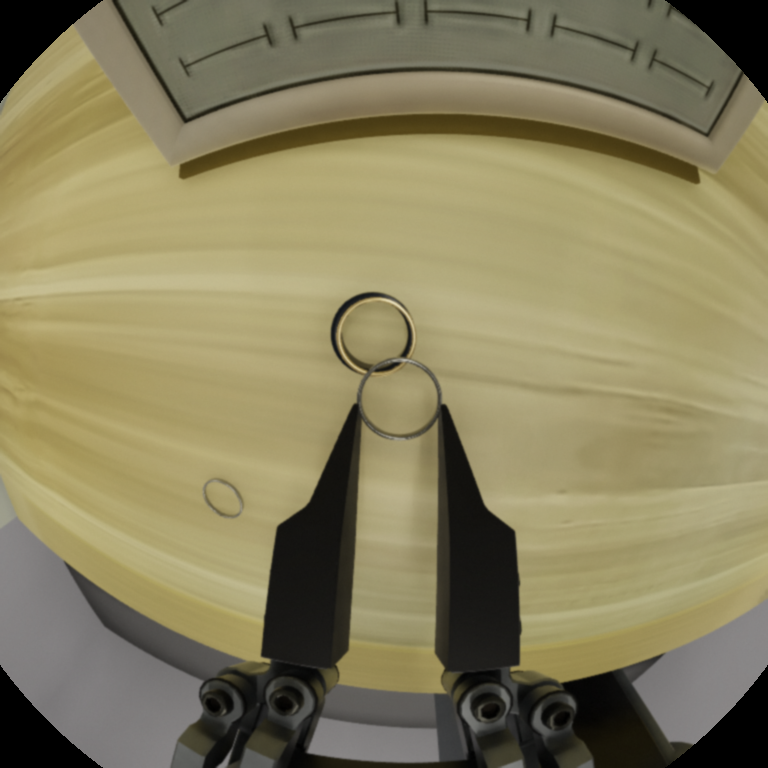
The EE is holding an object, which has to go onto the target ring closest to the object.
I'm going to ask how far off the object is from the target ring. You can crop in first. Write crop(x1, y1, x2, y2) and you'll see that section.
crop(250, 240, 530, 520)
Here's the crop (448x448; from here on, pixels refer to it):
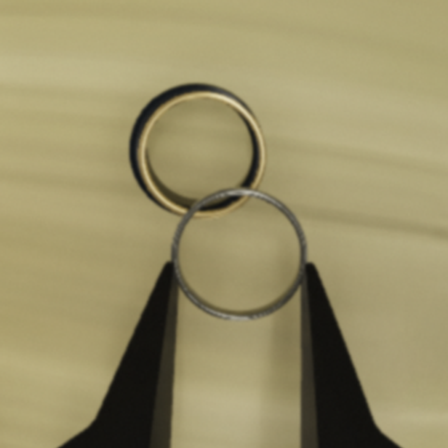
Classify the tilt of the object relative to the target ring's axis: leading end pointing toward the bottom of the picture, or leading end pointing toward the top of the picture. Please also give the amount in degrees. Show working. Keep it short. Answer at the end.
Leading end at (239, 253)
10 mm back along its center line: (238, 271)
If it were straight, that would be at (237, 275)
The difference has a component of 3.6 px toward the top of the picture
At about 6.83 px/mm, that's 3.6 / 6.83 = 0.5 mm
Its rear end leans asin(0.5 / 10) = 3° that way, so its leading end points toward the bottom of the picture
=> 3 deg down
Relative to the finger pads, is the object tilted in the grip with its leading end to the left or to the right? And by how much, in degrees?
0 deg
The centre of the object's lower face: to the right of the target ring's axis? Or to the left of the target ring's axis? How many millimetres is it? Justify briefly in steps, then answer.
Leading end at (239, 253), target ring at (201, 156)
Gap along the axis ≈ 7.3 mm
Pushed straight on, it lands at (240, 240)
Its miss has a component of 39.5 px to the right
Scale that way ≈ 6.01 px/mm
Offset = 39.5 / 6.01 = 6.6 mm
=> 6.6 mm right
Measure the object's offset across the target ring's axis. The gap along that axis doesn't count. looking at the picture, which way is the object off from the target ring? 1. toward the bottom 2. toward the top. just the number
1
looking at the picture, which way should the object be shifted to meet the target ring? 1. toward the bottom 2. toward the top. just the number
2
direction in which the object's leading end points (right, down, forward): [0.06, -0.21, 0.98]
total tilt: 3 deg
